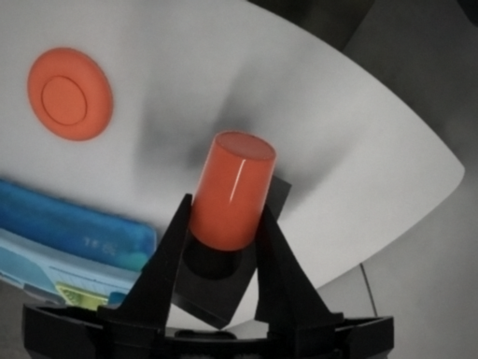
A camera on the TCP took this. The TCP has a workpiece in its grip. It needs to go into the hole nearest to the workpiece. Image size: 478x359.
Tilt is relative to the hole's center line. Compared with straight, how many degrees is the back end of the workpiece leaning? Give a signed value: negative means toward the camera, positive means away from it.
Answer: +11°
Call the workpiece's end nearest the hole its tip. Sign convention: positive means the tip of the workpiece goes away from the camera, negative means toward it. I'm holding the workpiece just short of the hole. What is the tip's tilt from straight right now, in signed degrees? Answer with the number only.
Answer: -11
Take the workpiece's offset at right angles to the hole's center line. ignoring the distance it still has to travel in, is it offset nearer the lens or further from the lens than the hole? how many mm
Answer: further from the lens, 4.8 mm
